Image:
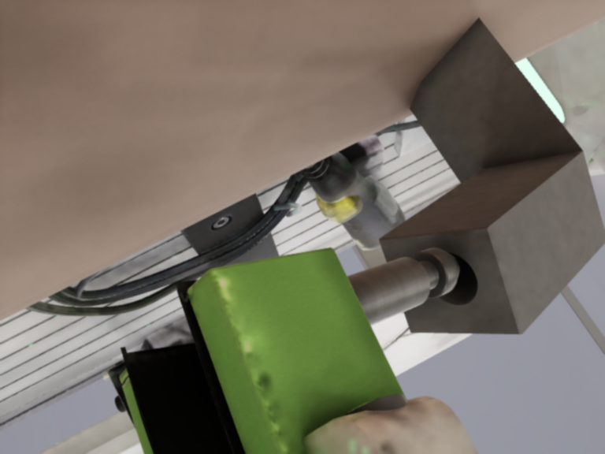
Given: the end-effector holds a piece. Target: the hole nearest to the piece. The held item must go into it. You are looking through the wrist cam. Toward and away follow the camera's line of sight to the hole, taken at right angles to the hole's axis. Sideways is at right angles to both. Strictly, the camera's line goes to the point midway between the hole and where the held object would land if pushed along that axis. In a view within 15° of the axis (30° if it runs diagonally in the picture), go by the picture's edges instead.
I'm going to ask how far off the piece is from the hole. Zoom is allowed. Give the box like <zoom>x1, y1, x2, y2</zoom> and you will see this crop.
<zoom>350, 200, 550, 400</zoom>
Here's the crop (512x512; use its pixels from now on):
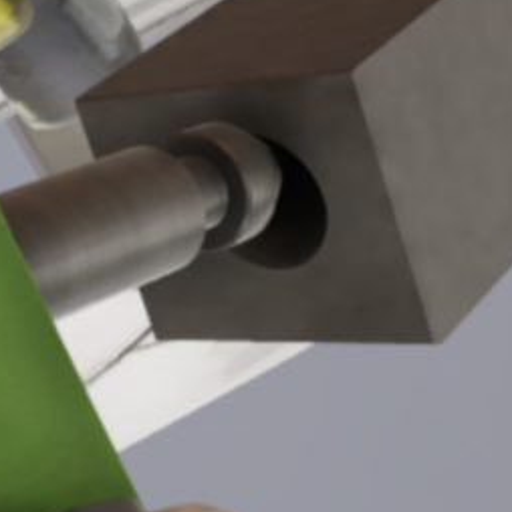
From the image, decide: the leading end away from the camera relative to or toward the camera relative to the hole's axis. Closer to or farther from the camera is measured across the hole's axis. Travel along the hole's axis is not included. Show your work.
Leading end at (250, 171), hole at (259, 202)
Gap along the axis ≈ 1.8 mm
Pushed straight in, it lands at (260, 163)
Its miss has a component of 26.8 px toward the camera
Scale that way ≈ 9.12 px/mm
Offset = 26.8 / 9.12 = 2.9 mm
Final answer: toward
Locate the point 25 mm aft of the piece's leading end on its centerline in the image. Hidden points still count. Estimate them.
(62, 244)
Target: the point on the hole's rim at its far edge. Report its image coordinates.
(216, 237)
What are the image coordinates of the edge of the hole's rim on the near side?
(304, 164)
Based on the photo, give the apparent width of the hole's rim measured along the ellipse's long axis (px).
152 px
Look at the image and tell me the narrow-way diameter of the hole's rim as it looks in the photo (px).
113 px
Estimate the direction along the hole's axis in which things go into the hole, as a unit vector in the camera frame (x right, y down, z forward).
[0.65, -0.37, 0.67]
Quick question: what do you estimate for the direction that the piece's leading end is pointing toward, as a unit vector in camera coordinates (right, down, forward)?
[0.70, -0.17, 0.70]
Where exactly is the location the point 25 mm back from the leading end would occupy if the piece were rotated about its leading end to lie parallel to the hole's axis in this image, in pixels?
(78, 312)
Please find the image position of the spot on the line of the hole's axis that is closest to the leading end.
(248, 211)
